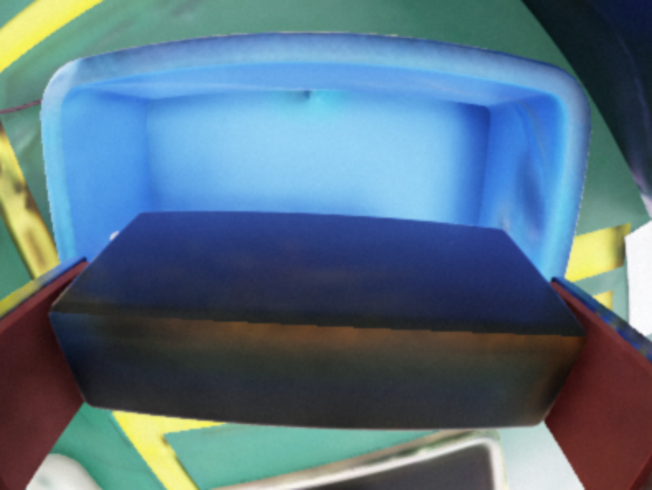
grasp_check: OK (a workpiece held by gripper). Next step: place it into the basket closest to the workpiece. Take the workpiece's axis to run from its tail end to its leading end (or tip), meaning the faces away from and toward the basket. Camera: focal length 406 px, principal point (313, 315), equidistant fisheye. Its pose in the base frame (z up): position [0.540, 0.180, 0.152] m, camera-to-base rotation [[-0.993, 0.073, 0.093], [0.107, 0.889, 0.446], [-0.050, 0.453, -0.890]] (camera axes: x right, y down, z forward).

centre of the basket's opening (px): (303, 234)
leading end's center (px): (320, 256)
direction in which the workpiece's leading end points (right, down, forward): [0.03, -0.58, 0.81]
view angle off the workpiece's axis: 27°
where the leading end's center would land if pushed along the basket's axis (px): (321, 249)
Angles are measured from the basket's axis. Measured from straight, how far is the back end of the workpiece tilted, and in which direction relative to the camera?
8°, away from the camera
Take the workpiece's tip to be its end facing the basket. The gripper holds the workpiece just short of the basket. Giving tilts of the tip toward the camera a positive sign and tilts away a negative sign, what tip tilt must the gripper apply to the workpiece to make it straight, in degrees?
-8°
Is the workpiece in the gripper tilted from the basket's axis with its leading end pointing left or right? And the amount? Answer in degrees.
left, 3°
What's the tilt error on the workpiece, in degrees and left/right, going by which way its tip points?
3° left
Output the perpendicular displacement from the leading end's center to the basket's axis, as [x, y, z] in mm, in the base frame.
[4.1, -4.2, 0.0]
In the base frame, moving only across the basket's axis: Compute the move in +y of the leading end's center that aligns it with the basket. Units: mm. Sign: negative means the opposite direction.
-4
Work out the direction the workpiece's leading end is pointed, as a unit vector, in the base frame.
[0.01, -0.15, -0.99]
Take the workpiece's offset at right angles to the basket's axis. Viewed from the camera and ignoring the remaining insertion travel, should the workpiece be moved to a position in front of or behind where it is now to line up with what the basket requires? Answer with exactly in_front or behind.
in_front
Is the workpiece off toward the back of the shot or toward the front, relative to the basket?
Toward the back
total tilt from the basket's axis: 9°
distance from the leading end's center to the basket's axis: 6 mm
